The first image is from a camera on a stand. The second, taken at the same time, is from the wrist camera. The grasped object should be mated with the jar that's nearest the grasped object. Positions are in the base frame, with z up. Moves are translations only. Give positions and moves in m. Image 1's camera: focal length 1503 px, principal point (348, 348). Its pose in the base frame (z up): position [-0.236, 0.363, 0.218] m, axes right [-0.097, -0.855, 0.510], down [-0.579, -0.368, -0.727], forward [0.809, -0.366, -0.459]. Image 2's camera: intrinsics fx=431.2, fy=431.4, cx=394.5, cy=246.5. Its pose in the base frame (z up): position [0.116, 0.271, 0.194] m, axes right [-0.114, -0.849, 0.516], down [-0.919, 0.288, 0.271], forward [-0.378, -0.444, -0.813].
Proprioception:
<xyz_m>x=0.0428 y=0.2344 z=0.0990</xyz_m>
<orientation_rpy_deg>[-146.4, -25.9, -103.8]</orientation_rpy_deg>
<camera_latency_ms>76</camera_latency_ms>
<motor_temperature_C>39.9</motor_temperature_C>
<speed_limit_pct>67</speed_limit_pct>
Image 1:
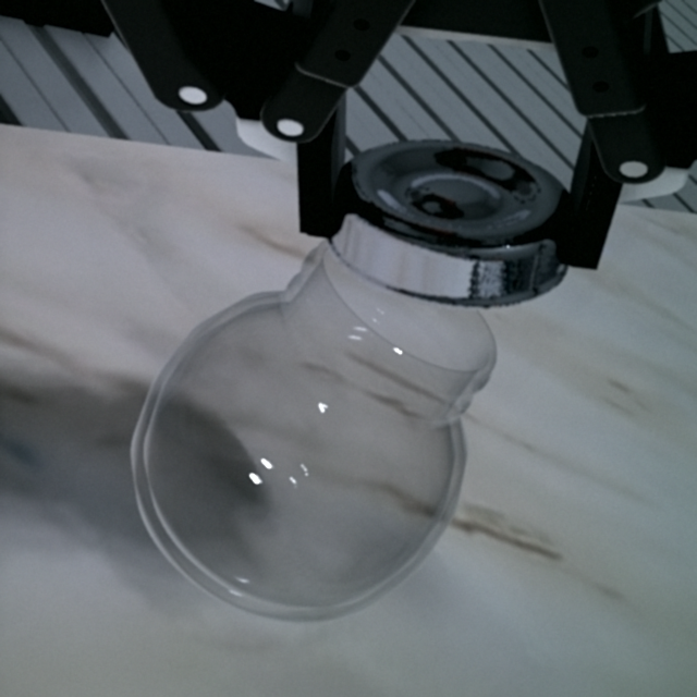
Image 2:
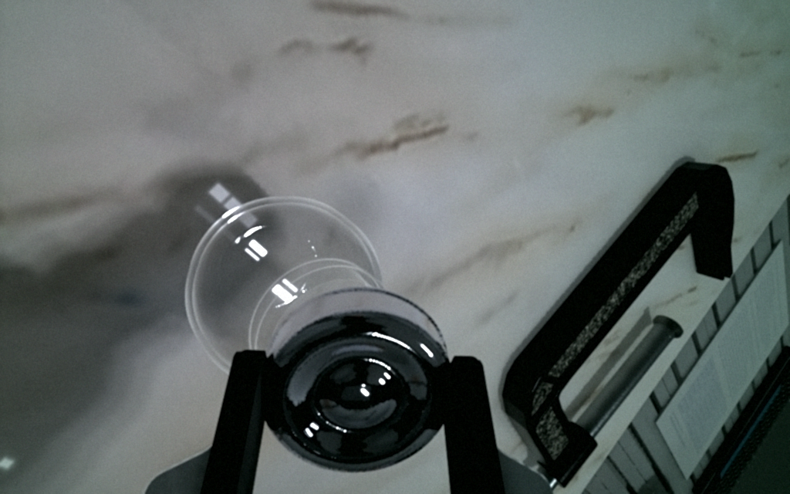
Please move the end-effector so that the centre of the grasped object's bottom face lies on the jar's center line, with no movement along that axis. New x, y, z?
x=0.0428 y=0.2342 z=0.0990

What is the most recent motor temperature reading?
39.9 C
